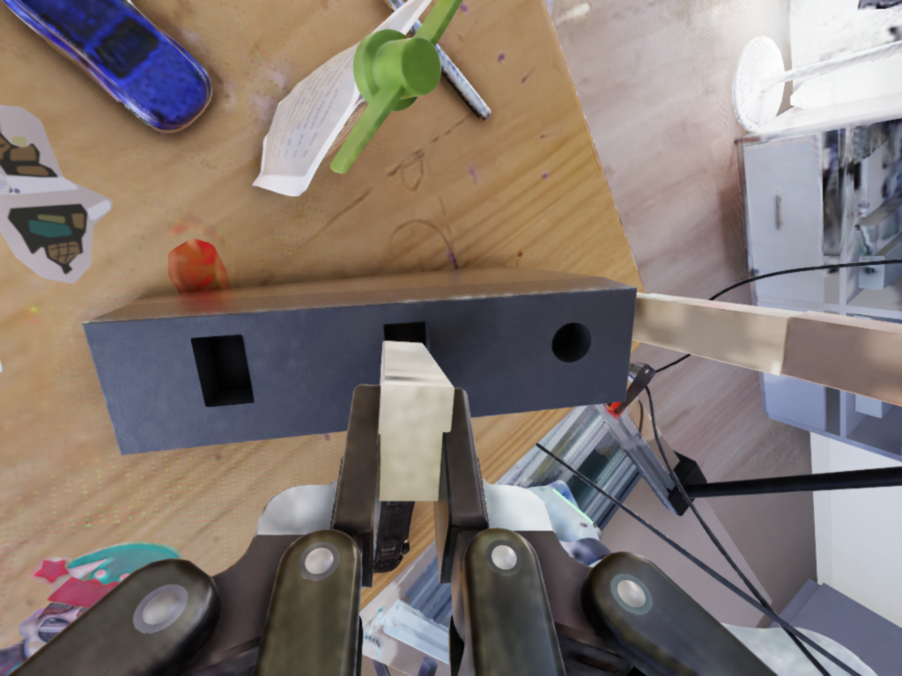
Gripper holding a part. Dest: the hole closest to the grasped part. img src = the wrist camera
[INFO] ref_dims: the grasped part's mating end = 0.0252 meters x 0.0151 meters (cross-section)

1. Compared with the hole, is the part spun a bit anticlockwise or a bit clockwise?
clockwise
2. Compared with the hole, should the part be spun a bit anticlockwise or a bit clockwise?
anticlockwise
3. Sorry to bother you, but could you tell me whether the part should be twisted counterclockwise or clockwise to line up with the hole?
Counterclockwise
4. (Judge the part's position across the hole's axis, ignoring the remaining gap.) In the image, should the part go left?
No
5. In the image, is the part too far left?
Yes
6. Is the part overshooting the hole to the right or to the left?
left
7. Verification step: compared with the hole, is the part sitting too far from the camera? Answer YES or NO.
YES
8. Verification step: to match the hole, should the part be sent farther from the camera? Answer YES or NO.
NO
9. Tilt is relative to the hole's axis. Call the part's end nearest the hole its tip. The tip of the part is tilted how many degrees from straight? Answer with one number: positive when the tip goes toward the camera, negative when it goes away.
-10°
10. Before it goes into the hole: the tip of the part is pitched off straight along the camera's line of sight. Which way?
Away from the lens
